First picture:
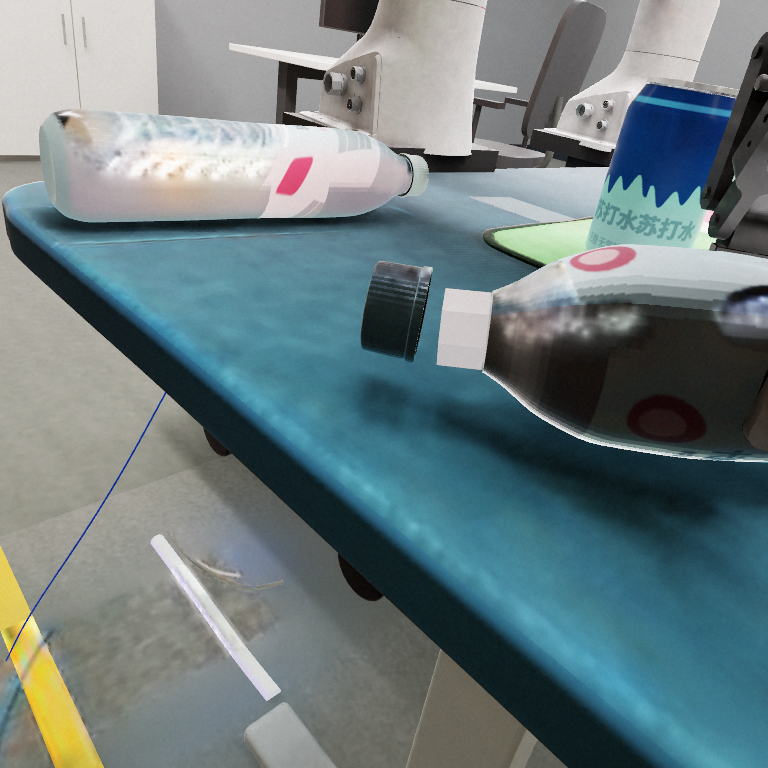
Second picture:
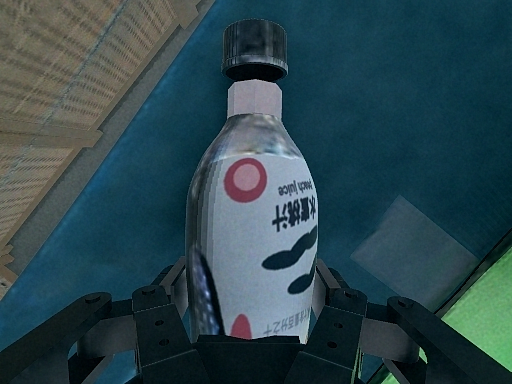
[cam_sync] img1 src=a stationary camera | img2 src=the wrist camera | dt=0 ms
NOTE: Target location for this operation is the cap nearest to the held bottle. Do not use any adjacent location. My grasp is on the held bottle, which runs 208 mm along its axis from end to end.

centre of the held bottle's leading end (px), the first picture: (441, 326)
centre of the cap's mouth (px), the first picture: (423, 315)
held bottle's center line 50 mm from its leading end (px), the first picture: (589, 343)
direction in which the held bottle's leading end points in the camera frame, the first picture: [-0.98, -0.12, 0.12]
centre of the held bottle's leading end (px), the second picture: (255, 90)
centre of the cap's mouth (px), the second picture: (254, 74)
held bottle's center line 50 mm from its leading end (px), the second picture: (253, 186)
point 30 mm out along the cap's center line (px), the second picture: (254, 134)
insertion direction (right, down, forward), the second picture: [0.01, -0.99, -0.12]
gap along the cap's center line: 7 mm
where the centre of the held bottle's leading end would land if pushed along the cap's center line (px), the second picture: (255, 76)
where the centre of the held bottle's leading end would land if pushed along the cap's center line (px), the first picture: (421, 322)
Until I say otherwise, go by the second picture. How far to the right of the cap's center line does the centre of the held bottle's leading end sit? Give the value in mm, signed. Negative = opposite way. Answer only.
0
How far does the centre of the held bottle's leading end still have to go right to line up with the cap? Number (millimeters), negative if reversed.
0
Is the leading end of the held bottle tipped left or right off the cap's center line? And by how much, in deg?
right, 0.9 degrees
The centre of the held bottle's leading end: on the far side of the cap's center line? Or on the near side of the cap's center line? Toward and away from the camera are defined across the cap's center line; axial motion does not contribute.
far side
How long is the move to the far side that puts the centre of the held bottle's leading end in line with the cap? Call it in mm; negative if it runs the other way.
-3
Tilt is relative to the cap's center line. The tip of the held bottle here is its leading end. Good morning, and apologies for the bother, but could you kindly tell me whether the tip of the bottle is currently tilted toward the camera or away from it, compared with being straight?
Away
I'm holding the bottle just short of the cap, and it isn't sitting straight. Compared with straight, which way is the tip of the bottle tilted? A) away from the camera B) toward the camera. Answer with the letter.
A
